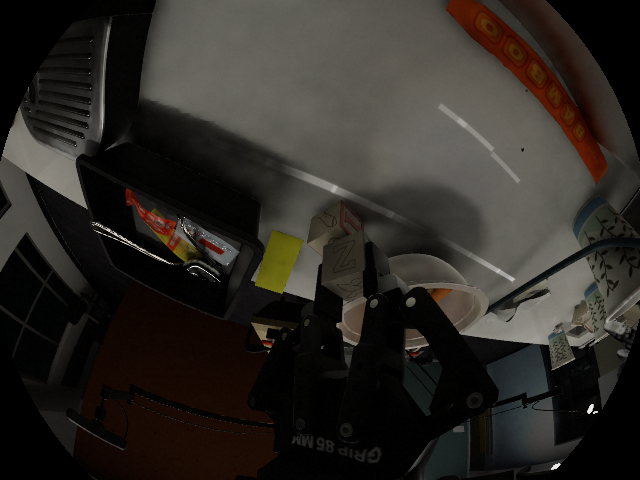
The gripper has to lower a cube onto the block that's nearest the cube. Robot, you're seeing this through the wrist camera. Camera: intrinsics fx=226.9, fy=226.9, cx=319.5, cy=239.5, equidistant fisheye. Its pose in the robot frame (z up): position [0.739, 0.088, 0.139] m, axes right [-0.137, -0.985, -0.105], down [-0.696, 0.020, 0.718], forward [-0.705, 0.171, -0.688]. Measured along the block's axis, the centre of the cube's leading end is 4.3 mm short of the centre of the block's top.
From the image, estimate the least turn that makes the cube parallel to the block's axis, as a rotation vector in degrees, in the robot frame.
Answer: [-2, 4, 0]
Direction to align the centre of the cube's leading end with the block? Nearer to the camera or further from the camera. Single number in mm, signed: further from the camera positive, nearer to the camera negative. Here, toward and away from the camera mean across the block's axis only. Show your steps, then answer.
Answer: Leading end at (353, 249), block at (335, 247)
Gap along the axis ≈ 4.3 mm
Pushed straight on, it lands at (353, 244)
Its miss has a component of 3.0 px nearer to the camera
Scale that way ≈ 0.96 px/mm
Offset = 3.0 / 0.96 = 3.1 mm
=> +3.1
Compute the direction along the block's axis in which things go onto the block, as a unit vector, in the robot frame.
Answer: [0.00, 0.00, -1.00]
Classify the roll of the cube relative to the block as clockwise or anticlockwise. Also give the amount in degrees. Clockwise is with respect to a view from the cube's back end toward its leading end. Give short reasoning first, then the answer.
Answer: Across its leading end, its midline runs from (335, 256) to (373, 242)
Matched to the block, that would run from (336, 257) to (372, 240)
So it's rolled about 5° clockwise
=> Clockwise, 5°
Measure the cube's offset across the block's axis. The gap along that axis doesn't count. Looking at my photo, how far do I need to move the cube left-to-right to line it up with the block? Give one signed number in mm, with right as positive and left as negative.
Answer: -12.5 mm
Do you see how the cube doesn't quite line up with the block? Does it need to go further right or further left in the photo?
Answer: It needs to go further left.
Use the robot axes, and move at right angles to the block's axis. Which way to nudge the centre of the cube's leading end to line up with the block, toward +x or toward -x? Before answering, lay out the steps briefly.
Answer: Move to the right ≈ -12.5 mm, along [-0.09, -1.00, 0.00]
Move further from the camera ≈ 3.2 mm, along [-1.00, 0.09, 0.00]
x: -12.5 × -0.09 + 3.2 × -1.0 = -2.1 mm
=> -x
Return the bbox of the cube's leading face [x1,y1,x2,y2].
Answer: [323, 229, 382, 266]
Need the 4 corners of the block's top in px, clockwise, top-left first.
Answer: (306, 244), (340, 225), (365, 250), (332, 265)
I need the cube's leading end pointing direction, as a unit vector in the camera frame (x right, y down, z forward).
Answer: [0.06, -0.77, 0.64]
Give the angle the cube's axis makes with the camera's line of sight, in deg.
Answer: 52°
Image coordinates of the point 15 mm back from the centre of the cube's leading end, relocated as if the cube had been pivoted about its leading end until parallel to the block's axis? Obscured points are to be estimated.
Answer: (353, 266)
